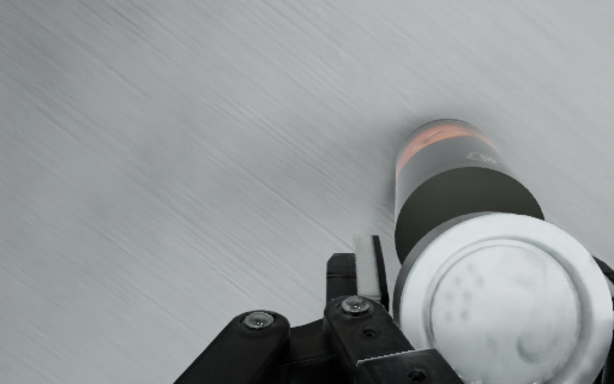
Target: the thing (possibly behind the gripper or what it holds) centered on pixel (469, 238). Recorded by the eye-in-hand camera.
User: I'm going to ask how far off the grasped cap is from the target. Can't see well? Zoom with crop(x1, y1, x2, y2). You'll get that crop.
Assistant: crop(254, 24, 614, 384)
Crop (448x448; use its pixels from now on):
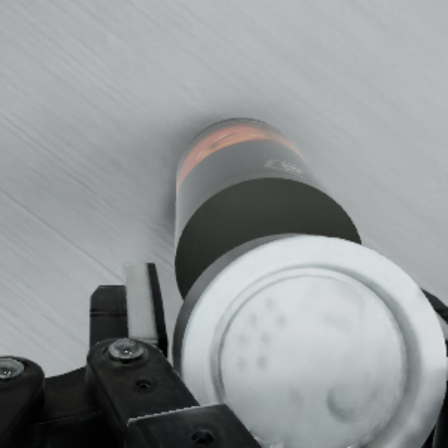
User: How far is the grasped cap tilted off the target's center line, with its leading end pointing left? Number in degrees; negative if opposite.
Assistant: 11
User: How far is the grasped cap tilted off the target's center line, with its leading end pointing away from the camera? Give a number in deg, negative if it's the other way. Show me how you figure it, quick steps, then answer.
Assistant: Leading end at [291, 352]
10 mm back along its center line: [308, 365]
If it were straight, that would be at [300, 381]
The difference has a component of 12.8 px towards the camera
At about 5.83 px/mm, that's 12.8 / 5.83 = 2.2 mm
Its tail end leans asin(2.2 / 10) = 13° that way, so its leading end points away from the camera
Final answer: 13
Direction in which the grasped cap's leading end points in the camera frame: [0.03, -0.01, 1.00]
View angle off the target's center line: 21 deg
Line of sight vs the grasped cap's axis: 18 deg
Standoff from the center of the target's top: 39.9 mm
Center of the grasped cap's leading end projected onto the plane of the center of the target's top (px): [267, 269]
